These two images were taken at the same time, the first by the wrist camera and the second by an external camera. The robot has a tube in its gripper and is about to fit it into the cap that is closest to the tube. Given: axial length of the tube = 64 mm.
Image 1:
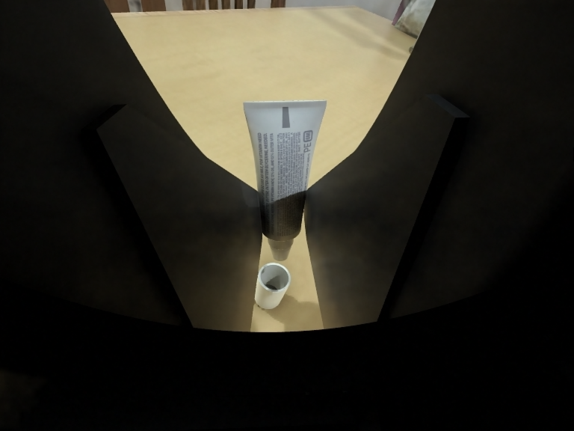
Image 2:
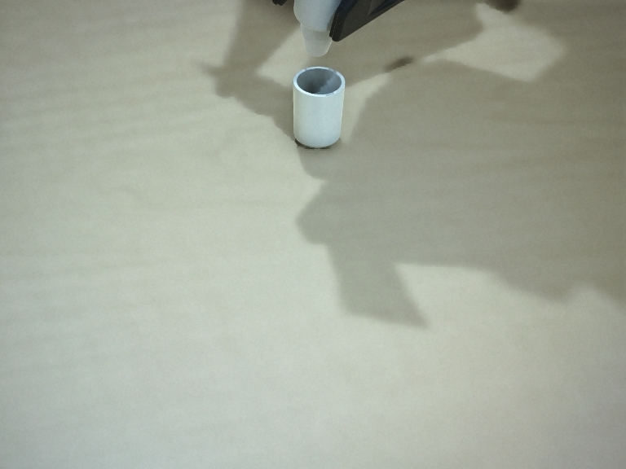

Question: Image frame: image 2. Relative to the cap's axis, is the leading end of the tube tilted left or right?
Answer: left
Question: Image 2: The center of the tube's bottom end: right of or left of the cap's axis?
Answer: left
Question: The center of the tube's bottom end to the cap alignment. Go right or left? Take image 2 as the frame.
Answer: right
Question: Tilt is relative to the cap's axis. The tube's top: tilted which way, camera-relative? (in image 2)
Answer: Toward the camera.
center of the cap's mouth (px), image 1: (274, 276)
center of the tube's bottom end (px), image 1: (280, 256)
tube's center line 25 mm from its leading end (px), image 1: (281, 209)
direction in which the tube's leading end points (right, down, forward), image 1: [-0.04, 0.79, 0.61]
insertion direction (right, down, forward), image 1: [-0.23, 0.67, 0.71]
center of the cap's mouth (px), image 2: (319, 81)
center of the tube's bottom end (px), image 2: (315, 49)
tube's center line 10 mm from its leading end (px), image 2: (319, 25)
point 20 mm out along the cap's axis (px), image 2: (320, 23)
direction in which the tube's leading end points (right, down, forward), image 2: [-0.09, 0.61, 0.78]
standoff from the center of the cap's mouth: 12.7 mm
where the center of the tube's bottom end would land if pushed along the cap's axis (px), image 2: (314, 85)
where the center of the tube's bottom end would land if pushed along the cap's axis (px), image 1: (274, 272)
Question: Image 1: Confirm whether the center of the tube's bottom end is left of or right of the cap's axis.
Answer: left
